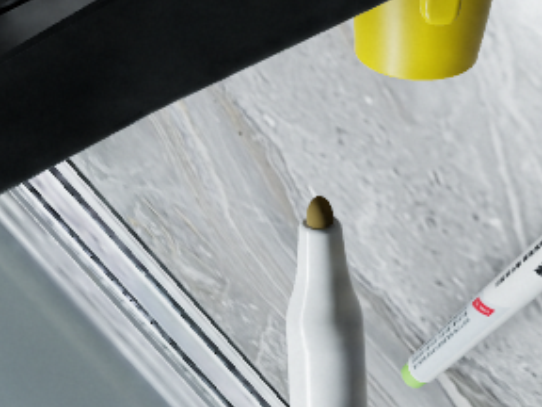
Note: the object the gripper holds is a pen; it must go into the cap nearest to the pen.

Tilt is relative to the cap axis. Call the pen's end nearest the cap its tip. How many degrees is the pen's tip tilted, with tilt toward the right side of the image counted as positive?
-4.7°

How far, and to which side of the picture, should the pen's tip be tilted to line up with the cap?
4.7° to the right

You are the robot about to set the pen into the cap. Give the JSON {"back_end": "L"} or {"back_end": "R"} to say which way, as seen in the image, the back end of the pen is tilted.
{"back_end": "R"}

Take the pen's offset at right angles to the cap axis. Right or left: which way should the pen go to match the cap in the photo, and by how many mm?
Right, 7.8 mm

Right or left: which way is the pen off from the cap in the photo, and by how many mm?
Left, 7.8 mm

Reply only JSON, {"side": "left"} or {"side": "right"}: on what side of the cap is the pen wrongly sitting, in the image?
{"side": "left"}

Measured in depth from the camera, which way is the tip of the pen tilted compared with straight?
Away from the camera

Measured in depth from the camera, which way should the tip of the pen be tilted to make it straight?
Toward the camera

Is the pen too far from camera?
No

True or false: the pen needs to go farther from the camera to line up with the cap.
True
